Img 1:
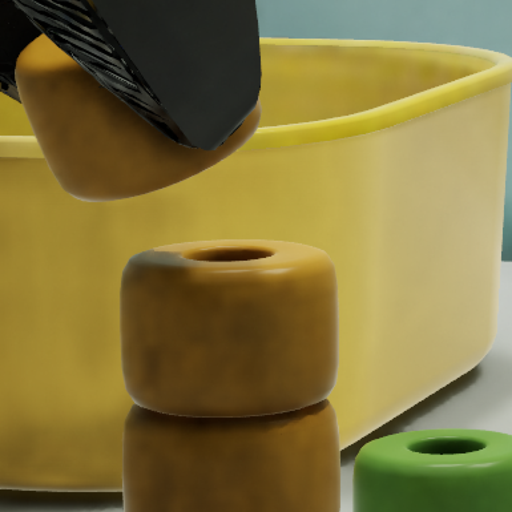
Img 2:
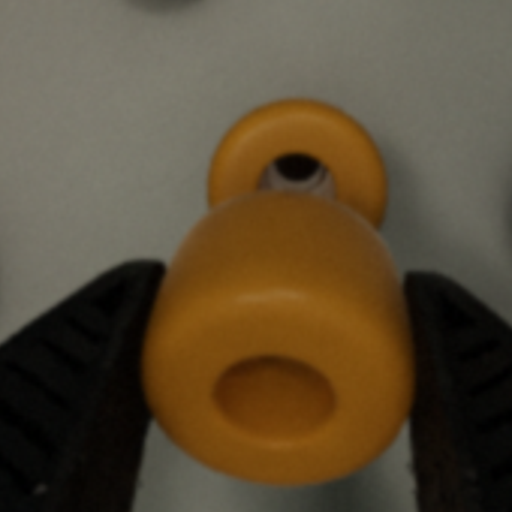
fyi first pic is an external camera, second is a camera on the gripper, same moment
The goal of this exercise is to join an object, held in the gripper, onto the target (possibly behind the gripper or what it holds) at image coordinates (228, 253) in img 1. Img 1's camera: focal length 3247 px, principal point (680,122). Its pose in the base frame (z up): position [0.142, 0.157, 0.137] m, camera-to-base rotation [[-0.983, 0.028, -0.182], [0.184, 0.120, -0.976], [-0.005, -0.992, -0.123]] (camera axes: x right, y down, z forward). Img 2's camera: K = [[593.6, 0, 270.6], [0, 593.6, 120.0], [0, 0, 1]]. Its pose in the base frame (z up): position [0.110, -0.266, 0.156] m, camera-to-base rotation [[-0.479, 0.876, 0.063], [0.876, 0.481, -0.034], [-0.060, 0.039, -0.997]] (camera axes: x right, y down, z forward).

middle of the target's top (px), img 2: (296,193)
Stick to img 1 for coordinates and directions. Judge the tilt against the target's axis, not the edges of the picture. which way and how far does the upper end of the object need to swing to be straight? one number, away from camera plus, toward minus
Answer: +10.8°
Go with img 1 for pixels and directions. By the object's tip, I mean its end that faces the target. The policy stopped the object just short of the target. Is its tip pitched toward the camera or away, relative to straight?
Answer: Its tip is pitched away from the camera.
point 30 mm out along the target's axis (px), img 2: (290,244)
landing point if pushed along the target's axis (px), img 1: (169,258)
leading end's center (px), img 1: (166,158)
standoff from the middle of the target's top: 12.9 mm
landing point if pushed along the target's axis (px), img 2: (288,248)
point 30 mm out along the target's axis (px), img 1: (223,21)
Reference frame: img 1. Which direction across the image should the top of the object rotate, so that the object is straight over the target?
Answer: Right
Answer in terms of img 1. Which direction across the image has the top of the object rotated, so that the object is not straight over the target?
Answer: Left
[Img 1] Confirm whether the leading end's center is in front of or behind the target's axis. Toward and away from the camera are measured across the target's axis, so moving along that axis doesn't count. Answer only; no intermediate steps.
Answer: in front
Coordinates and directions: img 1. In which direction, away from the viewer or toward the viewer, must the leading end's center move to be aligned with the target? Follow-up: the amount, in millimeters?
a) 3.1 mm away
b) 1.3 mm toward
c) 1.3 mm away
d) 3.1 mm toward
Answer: a
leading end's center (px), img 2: (284,274)
